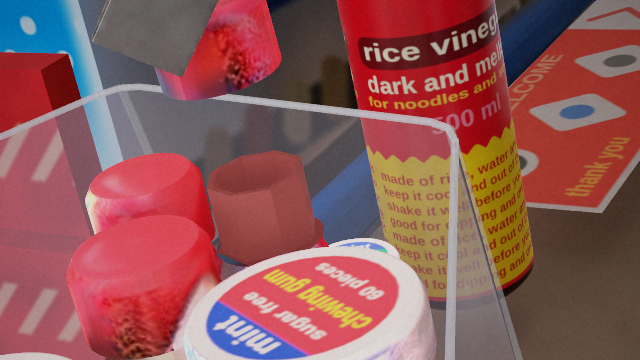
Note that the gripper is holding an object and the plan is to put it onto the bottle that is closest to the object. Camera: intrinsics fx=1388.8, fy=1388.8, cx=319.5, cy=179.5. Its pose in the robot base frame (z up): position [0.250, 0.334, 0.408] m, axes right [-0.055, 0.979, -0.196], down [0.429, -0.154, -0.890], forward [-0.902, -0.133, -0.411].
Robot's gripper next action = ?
Swing the object's upper end 2.5° to the right, pivoting on its lower end. Shift the object 1.9 mm to the right and 7.5 mm toward the viewer. Then guide it straight on.

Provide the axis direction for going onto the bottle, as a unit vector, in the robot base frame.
[0.00, 0.00, -1.00]

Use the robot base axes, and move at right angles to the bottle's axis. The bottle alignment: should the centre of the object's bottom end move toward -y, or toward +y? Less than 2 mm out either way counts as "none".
+y

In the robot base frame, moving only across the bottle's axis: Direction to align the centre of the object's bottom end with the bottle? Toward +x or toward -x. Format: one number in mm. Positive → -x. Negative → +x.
-6.9

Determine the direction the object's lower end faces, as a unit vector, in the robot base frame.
[-0.03, 0.04, -1.00]

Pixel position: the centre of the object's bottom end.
(221, 74)

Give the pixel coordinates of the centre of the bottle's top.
(254, 172)

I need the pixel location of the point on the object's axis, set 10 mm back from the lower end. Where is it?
(210, 34)

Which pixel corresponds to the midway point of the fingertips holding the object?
(139, 16)

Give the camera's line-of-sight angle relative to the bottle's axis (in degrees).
66.6°

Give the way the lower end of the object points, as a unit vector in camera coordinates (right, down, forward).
[0.24, 0.87, 0.43]

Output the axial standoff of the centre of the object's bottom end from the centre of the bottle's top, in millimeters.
23.0 mm

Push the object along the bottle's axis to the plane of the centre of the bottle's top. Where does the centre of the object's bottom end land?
(243, 162)
